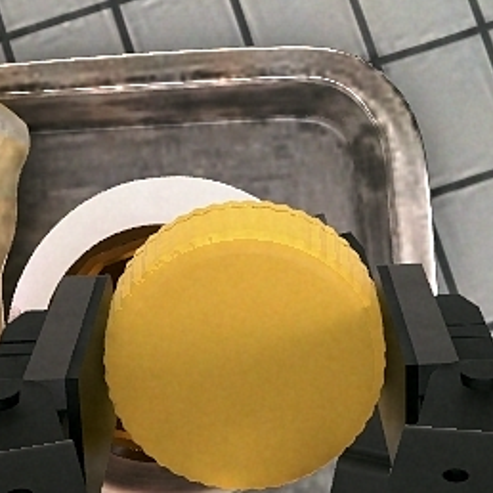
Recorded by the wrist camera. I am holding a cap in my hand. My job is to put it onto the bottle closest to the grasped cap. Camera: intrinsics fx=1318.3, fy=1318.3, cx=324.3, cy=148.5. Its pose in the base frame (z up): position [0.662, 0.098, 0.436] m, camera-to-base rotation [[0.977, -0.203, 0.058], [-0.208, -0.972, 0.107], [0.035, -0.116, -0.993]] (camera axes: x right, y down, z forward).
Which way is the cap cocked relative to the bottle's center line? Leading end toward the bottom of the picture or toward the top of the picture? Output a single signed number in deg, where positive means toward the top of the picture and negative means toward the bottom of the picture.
+22
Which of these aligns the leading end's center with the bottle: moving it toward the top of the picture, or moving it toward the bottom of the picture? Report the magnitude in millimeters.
2.9 mm down
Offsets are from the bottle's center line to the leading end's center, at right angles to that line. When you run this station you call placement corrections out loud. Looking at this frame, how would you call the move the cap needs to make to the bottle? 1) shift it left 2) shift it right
1
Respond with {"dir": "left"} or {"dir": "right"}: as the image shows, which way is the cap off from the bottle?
{"dir": "right"}
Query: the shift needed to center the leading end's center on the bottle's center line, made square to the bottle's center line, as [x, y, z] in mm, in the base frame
[-15.8, 0.4, 0.0]
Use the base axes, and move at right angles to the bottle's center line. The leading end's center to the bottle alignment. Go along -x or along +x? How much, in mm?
15.8 mm -x
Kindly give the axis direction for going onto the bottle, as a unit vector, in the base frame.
[0.00, 0.00, -1.00]
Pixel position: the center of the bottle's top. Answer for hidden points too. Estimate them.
(152, 344)
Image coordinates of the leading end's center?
(246, 328)
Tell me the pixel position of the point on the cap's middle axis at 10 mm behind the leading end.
(245, 357)
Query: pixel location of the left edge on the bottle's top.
(44, 344)
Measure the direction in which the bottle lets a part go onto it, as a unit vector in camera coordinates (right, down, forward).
[-0.03, 0.12, 0.99]
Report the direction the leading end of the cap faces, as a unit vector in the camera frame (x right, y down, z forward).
[-0.05, -0.27, 0.96]
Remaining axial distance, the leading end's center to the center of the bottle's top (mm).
Can't tell exactly when looking along the axis: about 6 to 29 mm. A side view would settle it.
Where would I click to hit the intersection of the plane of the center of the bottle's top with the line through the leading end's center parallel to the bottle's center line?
(249, 326)
